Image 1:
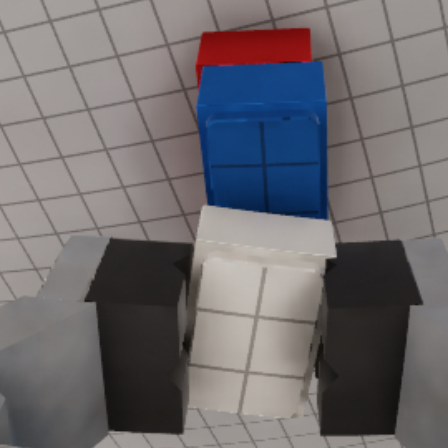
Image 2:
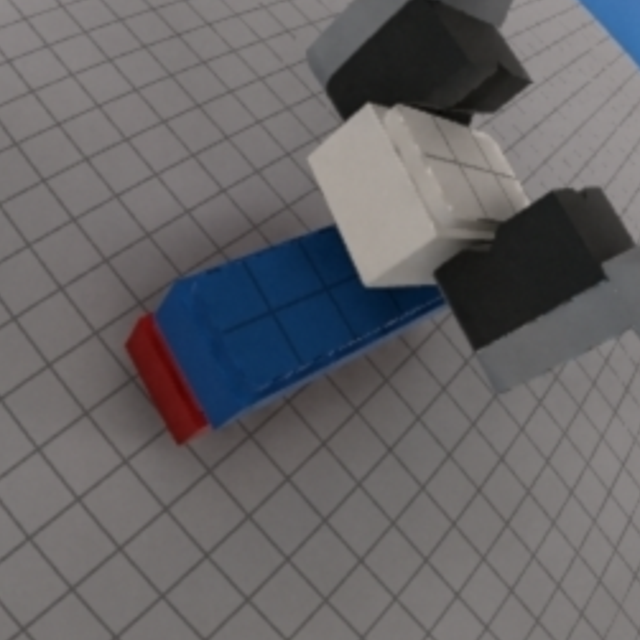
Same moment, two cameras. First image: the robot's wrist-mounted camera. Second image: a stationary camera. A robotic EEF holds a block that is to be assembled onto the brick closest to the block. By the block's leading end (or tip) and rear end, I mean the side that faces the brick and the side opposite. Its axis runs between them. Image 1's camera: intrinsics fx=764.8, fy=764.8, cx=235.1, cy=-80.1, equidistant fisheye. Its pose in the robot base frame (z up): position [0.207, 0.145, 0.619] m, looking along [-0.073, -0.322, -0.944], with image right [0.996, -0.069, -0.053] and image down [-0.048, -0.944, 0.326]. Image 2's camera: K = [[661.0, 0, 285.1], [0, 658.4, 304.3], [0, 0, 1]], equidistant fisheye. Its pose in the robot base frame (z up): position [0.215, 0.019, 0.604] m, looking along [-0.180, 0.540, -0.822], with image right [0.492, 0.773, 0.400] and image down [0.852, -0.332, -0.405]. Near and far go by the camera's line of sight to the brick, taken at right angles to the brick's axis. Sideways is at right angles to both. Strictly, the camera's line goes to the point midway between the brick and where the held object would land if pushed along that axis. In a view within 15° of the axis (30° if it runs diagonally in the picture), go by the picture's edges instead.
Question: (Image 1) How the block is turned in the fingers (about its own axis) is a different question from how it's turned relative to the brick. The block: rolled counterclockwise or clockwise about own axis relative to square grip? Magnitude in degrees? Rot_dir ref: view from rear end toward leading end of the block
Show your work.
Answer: Across its leading end, its midline runs from (191, 286) to (316, 302)
Square in the fingers, that would run from (191, 293) to (316, 295)
So it's rolled about 8° clockwise
=> clockwise, 8°
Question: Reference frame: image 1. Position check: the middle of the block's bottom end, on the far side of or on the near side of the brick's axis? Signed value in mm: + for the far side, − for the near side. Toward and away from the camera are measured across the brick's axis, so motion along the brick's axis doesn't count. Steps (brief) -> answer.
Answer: Image 1: leading end at (253, 295), brick at (270, 258)
Image 2: leading end at (401, 224), brick at (374, 267)
Let g be the gap along the axis, d the offset away from image 1's camera, and s the offset to the right in image 1
s ≈ -1.9 mm
In image 1 it looks 4.9 mm out along the axis: 0.7 g + 0.72 d + 0.01 s = 4.9
In image 2 it looks 5.6 mm out along the axis: 0.68 g - 0.7 d - 0.23 s = 5.6
Solving: g = 7.3 mm, d = -0.3 mm
=> -0.3
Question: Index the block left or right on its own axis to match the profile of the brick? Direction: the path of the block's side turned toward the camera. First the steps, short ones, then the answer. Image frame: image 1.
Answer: Across its leading end, its midline runs from (191, 286) to (316, 302)
Matched to the brick, that would run from (191, 296) to (316, 292)
So it's rolled about 11° right
=> left
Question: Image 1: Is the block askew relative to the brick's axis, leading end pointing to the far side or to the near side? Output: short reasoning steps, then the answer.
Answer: If it were straight, the block would be seen about 47° from end-on
It's seen about 31° from end-on
Its rear end leans 47 - 31 = 16° to the near side, so its leading end points to the far side
=> far side
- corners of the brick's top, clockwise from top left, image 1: (202, 120), (320, 116), (322, 359), (230, 361)
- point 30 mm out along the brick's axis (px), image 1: (264, 445)
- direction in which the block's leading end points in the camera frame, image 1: [0.04, -0.05, 1.00]
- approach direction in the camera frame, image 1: [0.05, -0.33, 0.94]
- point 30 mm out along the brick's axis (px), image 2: (537, 122)
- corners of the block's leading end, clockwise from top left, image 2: (305, 156), (427, 179), (479, 282), (364, 287)
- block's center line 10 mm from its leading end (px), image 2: (466, 176)
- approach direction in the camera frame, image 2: [-0.40, 0.40, 0.82]
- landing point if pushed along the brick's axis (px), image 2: (369, 254)
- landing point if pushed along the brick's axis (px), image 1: (255, 255)
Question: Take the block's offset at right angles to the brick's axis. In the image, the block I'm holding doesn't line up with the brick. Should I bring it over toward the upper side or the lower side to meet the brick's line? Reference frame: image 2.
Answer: lower
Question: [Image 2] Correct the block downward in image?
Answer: Yes
